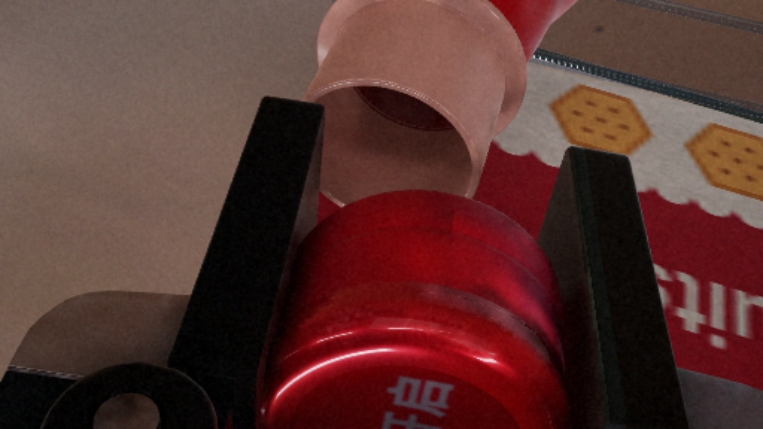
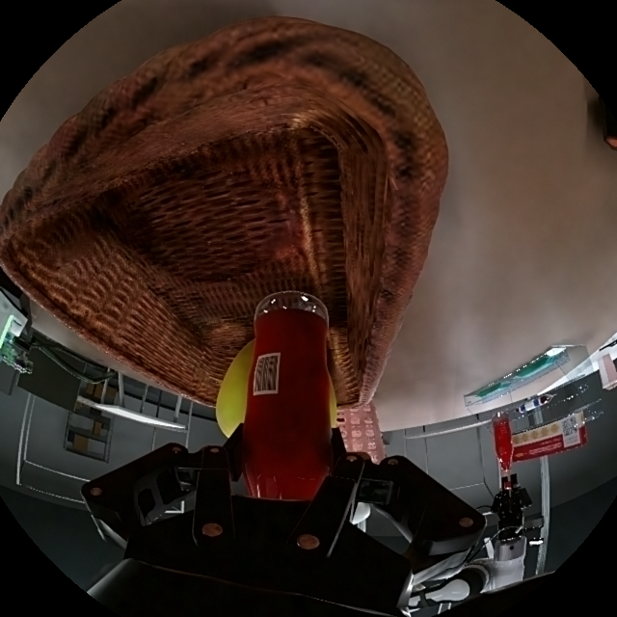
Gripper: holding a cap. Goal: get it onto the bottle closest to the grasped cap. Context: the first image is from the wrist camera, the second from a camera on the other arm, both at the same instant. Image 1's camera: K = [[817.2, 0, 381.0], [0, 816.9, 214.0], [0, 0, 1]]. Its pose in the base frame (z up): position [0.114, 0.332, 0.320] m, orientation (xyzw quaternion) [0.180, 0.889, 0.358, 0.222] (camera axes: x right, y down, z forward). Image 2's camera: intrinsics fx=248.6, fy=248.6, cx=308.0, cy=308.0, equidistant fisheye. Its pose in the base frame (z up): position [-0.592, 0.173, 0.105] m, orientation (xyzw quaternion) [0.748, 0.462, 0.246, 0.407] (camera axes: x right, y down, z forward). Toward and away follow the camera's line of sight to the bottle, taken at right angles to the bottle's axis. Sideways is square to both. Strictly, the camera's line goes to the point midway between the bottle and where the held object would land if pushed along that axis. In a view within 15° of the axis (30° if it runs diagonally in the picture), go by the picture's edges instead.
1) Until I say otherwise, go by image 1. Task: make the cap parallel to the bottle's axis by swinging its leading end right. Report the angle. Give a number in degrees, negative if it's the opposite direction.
+6

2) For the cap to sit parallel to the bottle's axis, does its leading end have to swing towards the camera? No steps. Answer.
yes

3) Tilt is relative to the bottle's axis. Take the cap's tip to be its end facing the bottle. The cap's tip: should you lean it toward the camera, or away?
toward

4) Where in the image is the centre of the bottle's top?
[383, 159]

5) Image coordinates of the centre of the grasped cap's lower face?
[421, 299]

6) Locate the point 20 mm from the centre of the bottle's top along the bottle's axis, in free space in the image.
[332, 289]

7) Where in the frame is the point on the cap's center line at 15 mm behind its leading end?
[409, 411]

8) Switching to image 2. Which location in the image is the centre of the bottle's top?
[506, 475]

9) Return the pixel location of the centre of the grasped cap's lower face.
[509, 481]

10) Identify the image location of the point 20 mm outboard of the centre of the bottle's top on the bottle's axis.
[506, 482]

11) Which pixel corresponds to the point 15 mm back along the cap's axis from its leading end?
[509, 486]

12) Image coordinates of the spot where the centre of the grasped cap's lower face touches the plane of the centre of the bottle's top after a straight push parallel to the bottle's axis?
[508, 475]

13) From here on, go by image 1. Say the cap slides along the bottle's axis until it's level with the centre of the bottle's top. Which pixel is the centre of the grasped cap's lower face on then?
[458, 176]

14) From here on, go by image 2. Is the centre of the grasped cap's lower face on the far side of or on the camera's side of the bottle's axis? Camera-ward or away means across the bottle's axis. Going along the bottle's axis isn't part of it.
camera's side

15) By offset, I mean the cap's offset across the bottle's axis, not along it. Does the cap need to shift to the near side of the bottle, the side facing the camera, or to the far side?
far

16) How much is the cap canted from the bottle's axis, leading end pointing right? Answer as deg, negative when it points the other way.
+3

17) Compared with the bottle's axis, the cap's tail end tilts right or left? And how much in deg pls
left, 3 deg
